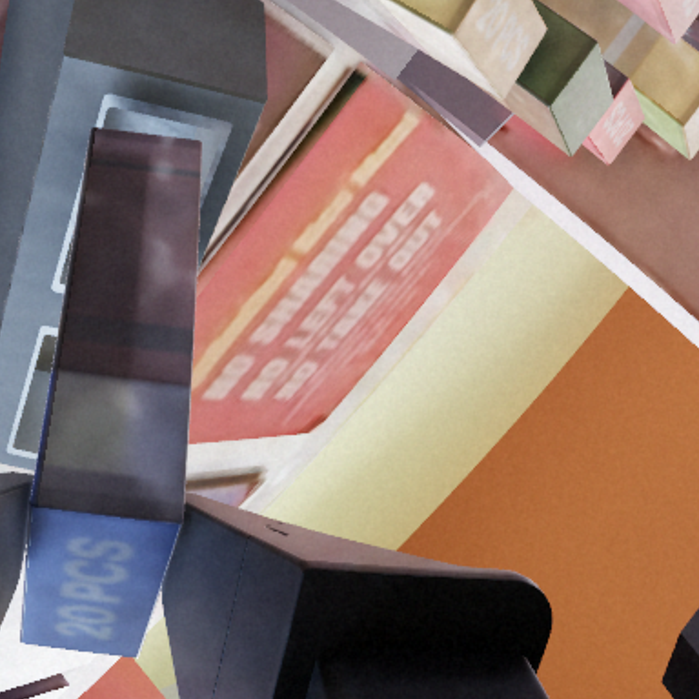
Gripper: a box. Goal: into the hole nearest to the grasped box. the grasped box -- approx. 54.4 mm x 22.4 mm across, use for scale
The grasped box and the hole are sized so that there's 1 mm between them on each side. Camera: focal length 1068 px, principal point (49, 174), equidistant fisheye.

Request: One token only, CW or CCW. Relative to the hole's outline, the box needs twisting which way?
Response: CW
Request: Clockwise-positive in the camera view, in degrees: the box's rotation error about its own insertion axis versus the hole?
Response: -7°
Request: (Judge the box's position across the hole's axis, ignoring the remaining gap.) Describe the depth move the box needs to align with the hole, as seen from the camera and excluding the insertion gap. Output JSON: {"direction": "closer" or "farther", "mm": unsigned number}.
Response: {"direction": "farther", "mm": 3.3}
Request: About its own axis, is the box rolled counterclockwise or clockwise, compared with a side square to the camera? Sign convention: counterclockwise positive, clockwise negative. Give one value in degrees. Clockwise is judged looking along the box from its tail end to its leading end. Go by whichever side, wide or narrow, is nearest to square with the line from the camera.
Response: -2
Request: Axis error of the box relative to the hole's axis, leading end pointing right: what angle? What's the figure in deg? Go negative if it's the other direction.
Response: -1
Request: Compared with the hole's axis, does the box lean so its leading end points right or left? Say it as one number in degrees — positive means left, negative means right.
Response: 1
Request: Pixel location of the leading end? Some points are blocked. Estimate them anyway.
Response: (132, 229)
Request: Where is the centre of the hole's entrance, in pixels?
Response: (134, 214)
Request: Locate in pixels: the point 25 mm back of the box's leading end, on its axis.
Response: (123, 318)
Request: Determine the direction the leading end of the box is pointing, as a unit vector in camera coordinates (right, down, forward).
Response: [0.13, -0.67, 0.73]
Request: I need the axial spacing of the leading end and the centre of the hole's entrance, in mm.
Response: 8.0
